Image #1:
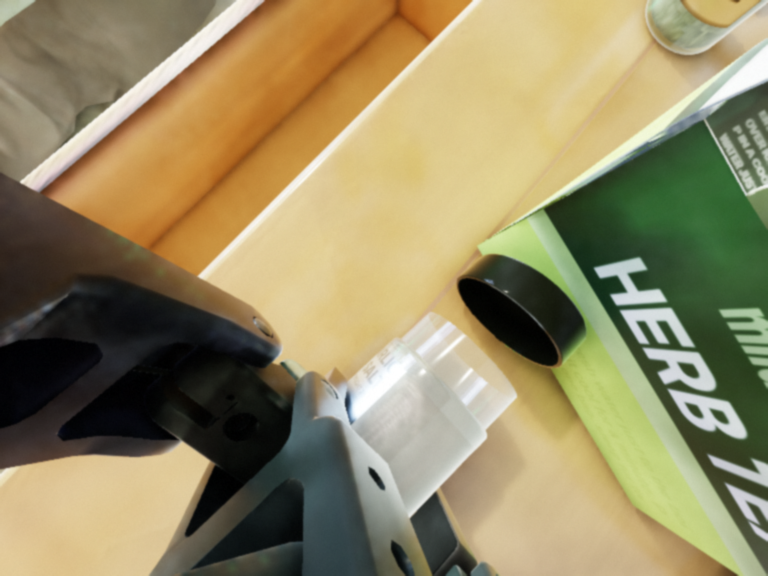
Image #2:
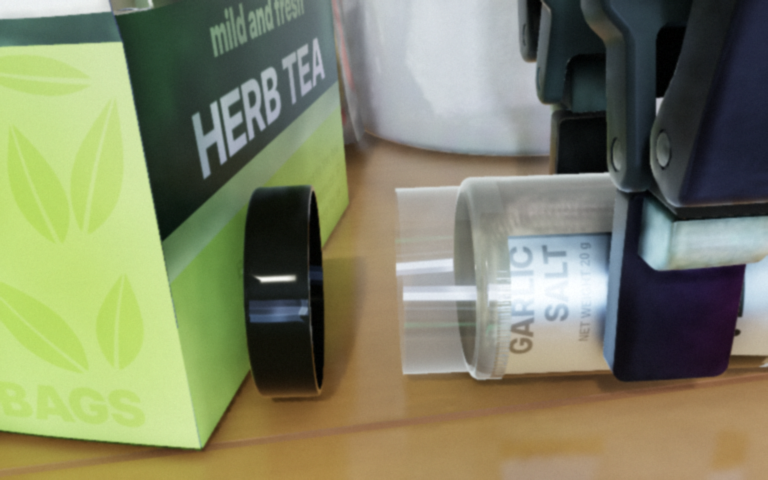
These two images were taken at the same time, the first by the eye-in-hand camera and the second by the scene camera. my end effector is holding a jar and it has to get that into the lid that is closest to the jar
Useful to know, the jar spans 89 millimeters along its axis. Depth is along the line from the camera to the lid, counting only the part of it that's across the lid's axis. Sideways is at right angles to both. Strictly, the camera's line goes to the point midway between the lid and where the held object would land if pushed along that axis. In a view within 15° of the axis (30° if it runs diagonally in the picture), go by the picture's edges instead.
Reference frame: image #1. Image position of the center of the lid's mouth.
(502, 321)

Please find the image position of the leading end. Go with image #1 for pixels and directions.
(468, 353)

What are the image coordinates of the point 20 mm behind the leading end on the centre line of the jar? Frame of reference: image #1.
(427, 393)

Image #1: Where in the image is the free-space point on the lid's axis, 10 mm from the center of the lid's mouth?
(483, 340)

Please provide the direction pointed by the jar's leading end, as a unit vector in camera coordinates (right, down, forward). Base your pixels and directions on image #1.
[0.74, -0.66, 0.12]

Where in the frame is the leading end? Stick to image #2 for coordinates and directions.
(399, 280)

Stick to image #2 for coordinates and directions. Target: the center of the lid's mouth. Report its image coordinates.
(317, 289)

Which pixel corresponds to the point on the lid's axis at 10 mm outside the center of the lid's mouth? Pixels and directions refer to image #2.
(363, 287)

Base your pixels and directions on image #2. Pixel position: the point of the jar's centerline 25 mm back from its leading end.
(515, 275)

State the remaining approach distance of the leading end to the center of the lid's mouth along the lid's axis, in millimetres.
17.7 mm

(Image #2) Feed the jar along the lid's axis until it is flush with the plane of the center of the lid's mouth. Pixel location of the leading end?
(316, 283)

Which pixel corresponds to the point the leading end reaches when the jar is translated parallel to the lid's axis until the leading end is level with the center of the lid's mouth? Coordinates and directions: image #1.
(502, 319)

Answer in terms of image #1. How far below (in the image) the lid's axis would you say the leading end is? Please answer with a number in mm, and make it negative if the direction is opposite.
-0.3

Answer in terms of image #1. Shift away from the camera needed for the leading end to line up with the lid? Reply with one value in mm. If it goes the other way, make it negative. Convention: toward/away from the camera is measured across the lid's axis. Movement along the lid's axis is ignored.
2.1

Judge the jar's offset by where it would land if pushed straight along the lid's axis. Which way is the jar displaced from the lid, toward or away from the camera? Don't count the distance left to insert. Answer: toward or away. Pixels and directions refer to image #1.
toward
